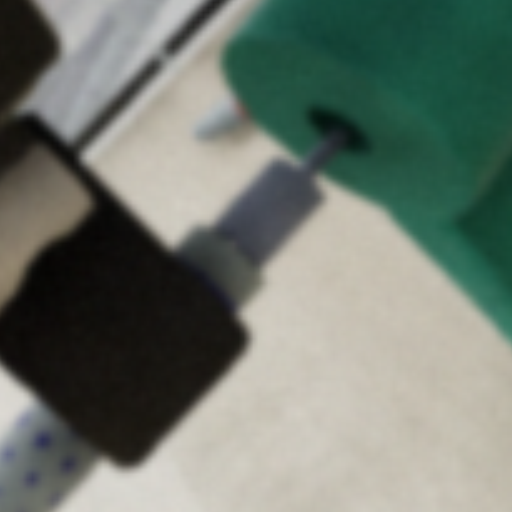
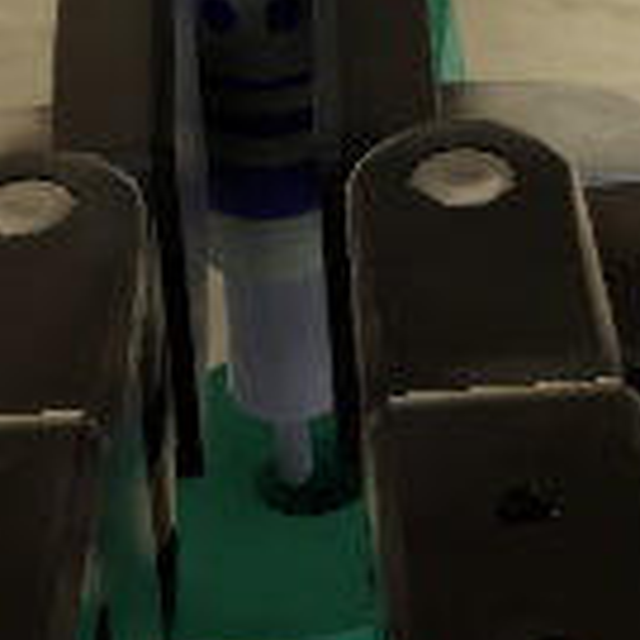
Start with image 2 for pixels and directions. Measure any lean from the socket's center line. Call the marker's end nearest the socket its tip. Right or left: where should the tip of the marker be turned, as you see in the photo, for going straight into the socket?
right

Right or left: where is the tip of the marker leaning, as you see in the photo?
left

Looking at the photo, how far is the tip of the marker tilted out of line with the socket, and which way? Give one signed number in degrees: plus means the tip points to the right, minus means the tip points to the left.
-6°

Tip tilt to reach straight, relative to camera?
3° toward the camera.

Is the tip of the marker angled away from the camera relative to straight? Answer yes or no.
yes

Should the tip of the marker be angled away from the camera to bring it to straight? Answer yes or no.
no

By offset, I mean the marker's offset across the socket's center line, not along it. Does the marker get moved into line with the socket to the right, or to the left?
right

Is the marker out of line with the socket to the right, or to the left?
left
